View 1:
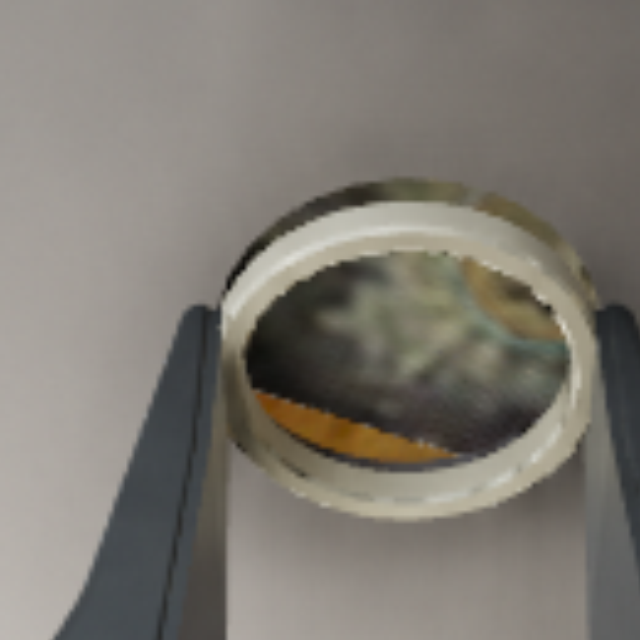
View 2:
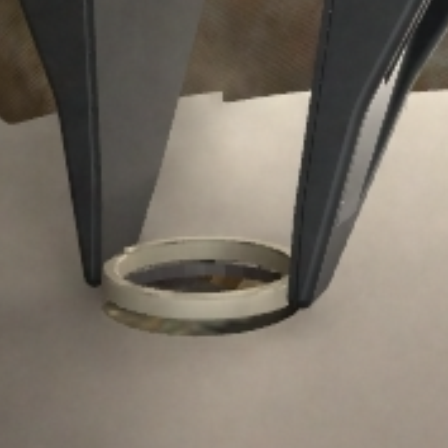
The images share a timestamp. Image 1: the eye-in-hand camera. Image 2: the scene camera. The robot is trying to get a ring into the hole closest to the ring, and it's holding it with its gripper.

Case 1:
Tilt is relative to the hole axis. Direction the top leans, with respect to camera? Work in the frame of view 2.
Away from the camera.
